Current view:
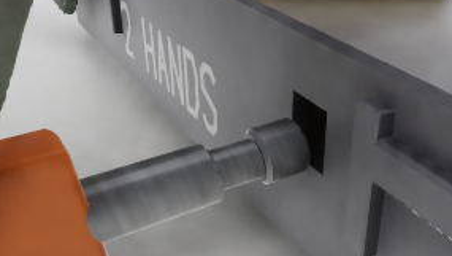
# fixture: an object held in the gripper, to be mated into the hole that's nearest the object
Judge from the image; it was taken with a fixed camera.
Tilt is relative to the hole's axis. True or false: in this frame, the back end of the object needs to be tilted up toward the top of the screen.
True
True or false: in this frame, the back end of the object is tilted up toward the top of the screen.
False
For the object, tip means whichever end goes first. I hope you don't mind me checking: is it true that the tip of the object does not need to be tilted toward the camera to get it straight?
Yes
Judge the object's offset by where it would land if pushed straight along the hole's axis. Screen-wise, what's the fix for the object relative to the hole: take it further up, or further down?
Take it further up on the screen.
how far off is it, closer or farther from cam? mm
farther, 1 mm
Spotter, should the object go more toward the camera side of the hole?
Yes
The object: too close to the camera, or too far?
Too far
